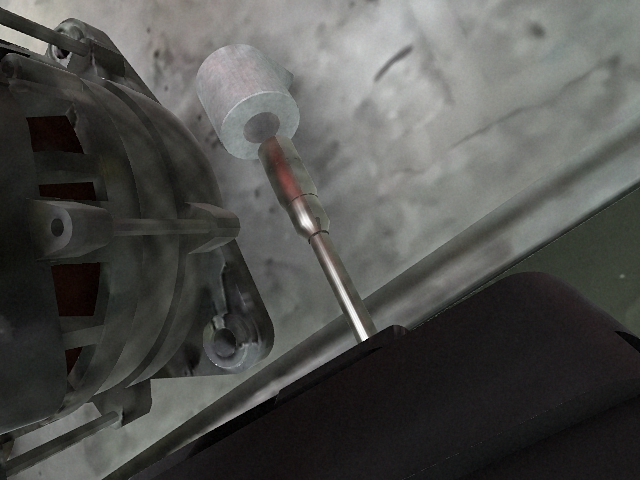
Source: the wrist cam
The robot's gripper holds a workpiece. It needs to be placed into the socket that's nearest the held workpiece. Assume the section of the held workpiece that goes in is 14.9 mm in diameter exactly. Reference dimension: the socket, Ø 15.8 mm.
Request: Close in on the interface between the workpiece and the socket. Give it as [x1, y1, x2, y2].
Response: [190, 60, 380, 250]
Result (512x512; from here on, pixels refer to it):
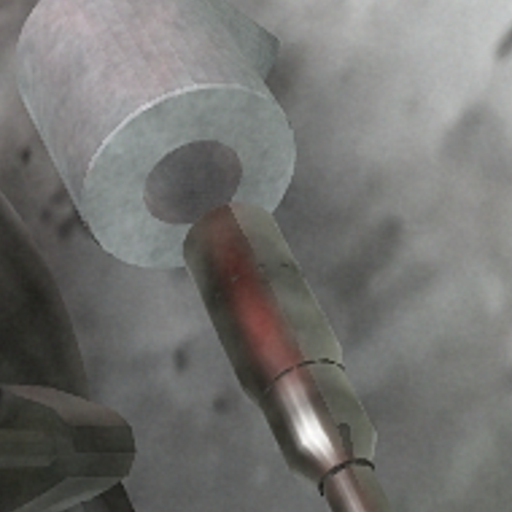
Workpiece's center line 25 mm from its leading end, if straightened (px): [297, 358]
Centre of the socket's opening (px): [193, 184]
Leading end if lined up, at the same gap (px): [219, 228]
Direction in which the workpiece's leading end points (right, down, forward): [-0.39, -0.79, 0.47]
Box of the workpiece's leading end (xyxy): [179, 198, 274, 273]
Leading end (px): [227, 237]
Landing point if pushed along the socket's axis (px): [201, 192]
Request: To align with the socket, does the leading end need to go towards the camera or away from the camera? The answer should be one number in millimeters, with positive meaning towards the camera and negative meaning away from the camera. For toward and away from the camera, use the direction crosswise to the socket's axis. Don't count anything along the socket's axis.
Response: 2
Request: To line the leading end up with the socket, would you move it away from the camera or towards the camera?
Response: Towards
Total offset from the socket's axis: 3 mm
